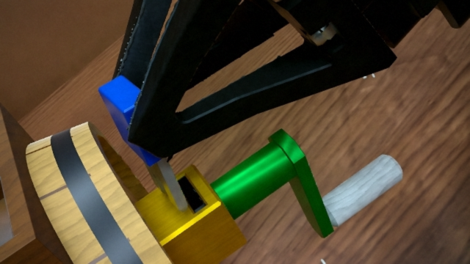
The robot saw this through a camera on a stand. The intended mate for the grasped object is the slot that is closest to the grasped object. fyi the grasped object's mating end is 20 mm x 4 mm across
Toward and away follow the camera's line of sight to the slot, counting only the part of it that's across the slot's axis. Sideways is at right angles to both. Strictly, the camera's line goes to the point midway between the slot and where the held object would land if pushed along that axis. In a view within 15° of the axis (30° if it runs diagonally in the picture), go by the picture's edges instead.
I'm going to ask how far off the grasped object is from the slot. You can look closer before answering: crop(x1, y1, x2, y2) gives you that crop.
crop(40, 60, 240, 260)
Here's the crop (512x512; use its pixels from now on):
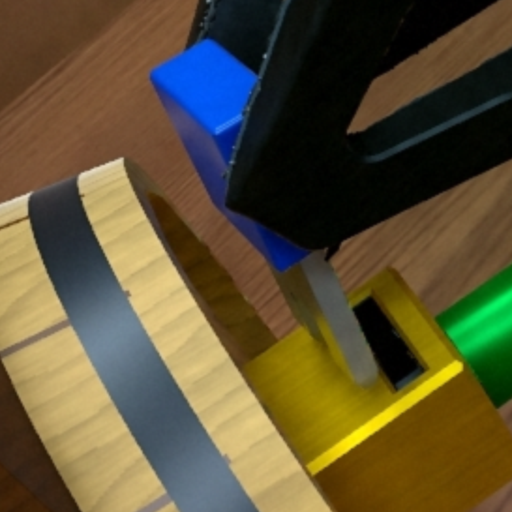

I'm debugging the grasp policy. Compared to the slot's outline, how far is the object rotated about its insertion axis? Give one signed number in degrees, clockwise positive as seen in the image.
-7°

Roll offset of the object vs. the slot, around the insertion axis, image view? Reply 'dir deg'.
ccw 7

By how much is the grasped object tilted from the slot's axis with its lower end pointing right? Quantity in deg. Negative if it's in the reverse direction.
-8

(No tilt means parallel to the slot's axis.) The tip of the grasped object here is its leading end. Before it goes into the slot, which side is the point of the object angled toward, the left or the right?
It's angled toward the left.

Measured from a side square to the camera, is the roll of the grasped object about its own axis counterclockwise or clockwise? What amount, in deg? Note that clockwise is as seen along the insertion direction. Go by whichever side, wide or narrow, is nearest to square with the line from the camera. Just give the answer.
12° counterclockwise

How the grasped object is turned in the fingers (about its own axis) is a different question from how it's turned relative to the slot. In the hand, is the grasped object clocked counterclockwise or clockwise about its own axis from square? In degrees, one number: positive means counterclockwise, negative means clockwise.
+10
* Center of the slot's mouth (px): (381, 338)
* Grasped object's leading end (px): (342, 356)
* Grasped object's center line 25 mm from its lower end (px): (282, 232)
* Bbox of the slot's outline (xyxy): [340, 290, 426, 390]
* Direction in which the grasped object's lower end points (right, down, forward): [0.25, 0.75, 0.61]
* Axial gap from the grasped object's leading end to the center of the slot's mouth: 2 mm
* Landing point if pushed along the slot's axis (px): (346, 362)
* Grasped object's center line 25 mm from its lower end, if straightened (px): (262, 244)
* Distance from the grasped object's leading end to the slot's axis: 6 mm
